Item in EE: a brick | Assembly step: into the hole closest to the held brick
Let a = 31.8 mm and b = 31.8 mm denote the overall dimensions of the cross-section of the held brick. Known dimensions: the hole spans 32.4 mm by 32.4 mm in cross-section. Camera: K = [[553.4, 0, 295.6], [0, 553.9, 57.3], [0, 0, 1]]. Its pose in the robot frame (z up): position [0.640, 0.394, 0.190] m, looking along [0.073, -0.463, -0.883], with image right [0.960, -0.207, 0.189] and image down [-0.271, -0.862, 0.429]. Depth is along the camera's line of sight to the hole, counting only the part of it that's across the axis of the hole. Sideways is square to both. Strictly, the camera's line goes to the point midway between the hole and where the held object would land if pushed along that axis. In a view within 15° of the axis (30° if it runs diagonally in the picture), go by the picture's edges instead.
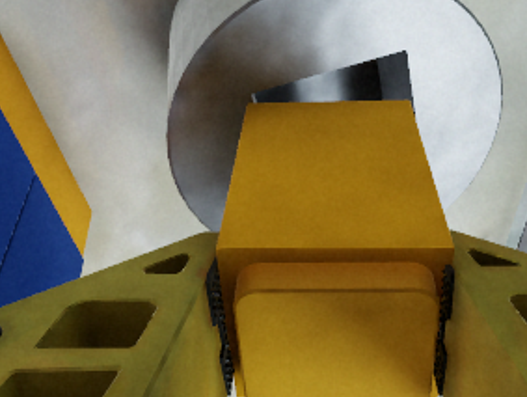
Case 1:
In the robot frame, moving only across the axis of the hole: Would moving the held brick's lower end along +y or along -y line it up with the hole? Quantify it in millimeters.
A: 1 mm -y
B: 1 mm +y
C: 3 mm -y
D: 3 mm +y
D

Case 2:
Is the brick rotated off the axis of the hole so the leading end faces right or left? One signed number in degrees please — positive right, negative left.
11.8

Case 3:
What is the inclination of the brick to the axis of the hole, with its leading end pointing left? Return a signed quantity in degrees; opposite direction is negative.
-11.8

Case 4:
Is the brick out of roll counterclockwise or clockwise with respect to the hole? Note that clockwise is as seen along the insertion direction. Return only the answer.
clockwise

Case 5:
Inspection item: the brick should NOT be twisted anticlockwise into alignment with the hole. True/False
False

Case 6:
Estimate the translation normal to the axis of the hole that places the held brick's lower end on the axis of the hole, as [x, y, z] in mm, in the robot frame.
[4.9, 3.2, 0.0]

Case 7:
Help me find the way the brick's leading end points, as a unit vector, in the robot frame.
[0.21, -0.05, -0.98]

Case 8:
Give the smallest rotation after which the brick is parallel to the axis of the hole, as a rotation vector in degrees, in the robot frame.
[3, 12, 0]

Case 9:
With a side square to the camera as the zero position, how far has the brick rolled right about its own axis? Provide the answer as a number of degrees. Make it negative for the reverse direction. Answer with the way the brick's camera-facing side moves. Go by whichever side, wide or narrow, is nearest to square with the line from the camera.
0.9

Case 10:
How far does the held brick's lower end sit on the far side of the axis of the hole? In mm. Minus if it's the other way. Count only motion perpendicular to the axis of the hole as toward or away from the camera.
2

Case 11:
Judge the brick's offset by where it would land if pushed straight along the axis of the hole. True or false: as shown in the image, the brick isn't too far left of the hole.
False

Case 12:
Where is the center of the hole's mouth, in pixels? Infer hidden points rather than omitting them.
(343, 136)

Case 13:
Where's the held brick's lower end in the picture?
(329, 167)

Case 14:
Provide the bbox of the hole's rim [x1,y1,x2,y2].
[251, 49, 423, 214]

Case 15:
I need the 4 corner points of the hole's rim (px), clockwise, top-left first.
(251, 93), (406, 49), (423, 172), (286, 214)

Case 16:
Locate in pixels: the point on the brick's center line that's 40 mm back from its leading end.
(335, 340)

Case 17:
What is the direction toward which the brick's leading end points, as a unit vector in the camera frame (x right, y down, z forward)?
[0.03, -0.44, 0.90]

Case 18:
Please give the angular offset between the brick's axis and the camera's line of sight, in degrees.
37.1°

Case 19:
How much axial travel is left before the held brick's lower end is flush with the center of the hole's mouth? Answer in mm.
5 mm

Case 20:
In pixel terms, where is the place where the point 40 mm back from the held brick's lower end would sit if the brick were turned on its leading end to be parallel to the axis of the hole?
(396, 336)

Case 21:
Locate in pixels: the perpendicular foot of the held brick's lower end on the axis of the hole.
(349, 148)

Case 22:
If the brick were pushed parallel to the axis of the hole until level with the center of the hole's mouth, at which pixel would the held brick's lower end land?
(324, 154)
